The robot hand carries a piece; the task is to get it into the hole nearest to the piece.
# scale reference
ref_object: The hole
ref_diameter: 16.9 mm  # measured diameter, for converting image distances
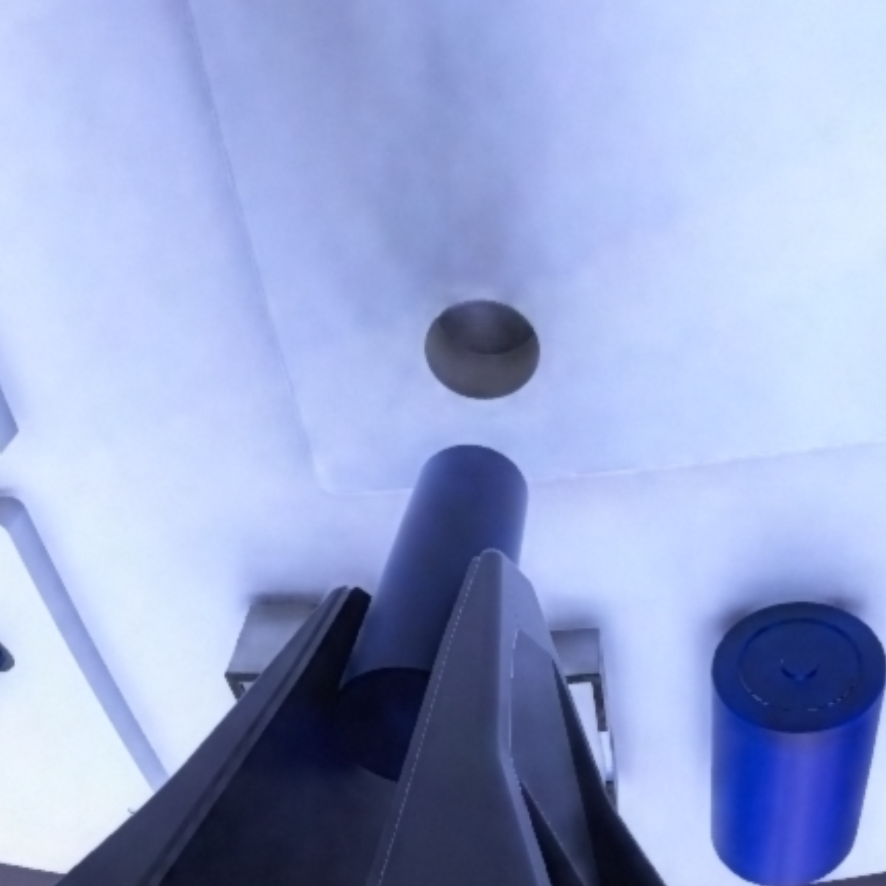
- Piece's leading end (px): (471, 494)
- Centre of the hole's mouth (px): (481, 351)
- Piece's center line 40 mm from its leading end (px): (425, 673)
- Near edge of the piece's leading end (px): (479, 443)
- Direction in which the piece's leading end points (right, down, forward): [0.14, -0.25, 0.96]
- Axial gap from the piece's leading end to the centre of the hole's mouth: 20 mm
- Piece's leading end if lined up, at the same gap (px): (470, 425)
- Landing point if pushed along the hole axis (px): (482, 415)
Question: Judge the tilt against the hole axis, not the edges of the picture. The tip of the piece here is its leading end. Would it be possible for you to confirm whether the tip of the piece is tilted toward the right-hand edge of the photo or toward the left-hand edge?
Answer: It is tilted toward the right-hand edge.
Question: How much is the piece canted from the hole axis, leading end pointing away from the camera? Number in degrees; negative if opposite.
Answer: 9
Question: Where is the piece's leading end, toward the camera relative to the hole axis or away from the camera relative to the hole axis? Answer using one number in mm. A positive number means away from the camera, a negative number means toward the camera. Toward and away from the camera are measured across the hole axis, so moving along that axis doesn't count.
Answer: 12
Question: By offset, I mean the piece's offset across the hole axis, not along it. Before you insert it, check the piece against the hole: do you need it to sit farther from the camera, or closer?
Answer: Closer
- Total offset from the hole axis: 12 mm
